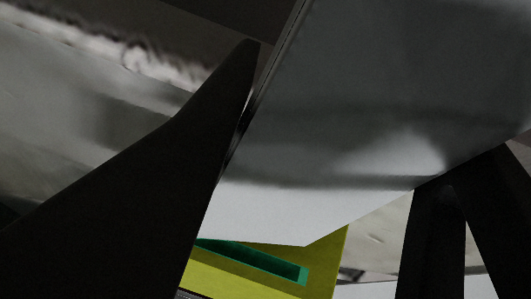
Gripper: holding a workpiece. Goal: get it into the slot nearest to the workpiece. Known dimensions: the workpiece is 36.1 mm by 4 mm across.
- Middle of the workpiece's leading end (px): [248, 235]
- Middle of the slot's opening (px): [246, 255]
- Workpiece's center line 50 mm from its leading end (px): [286, 201]
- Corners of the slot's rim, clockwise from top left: [194, 228], [301, 267], [297, 282], [189, 243]
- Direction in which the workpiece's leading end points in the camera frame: [-0.19, 0.30, 0.93]
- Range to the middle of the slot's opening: 19.3 cm
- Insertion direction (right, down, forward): [-0.26, 0.38, 0.89]
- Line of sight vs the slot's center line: 18.7°
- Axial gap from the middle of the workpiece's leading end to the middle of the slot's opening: 11.2 mm
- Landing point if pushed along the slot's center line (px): [239, 243]
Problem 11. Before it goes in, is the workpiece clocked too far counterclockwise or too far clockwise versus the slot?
counterclockwise
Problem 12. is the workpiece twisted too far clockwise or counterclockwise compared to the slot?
counterclockwise
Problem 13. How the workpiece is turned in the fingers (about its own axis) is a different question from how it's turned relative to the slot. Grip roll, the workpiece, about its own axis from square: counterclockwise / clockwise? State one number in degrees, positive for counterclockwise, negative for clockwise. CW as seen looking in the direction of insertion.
12.9
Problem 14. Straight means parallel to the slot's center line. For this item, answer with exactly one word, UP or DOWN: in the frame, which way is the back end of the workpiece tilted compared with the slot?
DOWN
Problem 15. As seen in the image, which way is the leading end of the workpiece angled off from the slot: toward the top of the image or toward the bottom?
top
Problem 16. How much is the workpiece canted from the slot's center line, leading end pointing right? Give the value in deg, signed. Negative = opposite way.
4.2
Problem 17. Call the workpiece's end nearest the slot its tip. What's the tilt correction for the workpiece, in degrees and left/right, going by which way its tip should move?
4.2° left
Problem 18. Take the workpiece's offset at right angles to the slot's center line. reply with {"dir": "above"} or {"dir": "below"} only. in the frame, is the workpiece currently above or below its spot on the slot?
{"dir": "above"}
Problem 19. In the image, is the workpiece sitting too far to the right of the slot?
No
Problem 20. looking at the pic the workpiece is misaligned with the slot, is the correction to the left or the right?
to the right
